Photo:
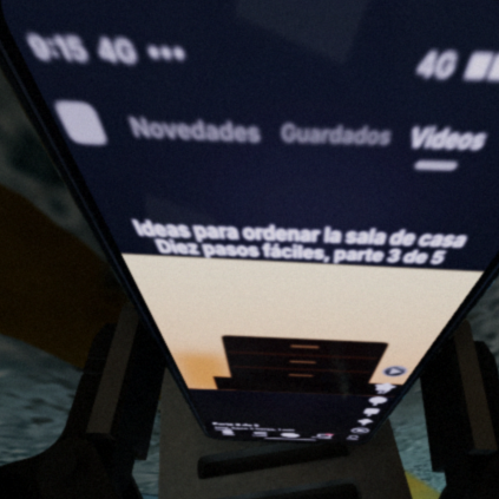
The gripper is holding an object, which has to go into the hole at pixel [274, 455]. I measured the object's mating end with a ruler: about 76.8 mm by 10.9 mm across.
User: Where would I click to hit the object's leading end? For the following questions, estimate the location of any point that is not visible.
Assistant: x=287, y=432
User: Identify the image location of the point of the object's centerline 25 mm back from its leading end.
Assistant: x=288, y=415
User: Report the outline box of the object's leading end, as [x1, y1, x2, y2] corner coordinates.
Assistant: [217, 420, 356, 445]
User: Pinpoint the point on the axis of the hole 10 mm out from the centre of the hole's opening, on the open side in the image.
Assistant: x=272, y=449
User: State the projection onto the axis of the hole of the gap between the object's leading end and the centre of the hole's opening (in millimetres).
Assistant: 14.6
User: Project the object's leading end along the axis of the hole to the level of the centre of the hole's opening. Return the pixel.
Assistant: x=289, y=443
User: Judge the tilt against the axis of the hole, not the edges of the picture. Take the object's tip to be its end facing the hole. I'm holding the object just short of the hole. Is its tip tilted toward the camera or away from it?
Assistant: Away from the camera.
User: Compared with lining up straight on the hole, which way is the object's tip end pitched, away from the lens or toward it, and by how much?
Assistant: Away from the lens, 4.6°
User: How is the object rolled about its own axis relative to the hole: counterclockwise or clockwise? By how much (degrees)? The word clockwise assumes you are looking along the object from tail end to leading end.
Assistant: 9.9° clockwise
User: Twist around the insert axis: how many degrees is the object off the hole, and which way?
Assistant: 9.9°, clockwise
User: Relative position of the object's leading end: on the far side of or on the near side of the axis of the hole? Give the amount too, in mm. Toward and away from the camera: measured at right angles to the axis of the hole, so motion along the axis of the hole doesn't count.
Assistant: 4.4 mm to the far side
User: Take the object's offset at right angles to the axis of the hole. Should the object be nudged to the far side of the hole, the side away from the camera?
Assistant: No
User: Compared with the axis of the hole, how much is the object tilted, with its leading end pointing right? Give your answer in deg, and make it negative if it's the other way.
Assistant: -4.5
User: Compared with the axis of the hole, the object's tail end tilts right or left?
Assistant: Right
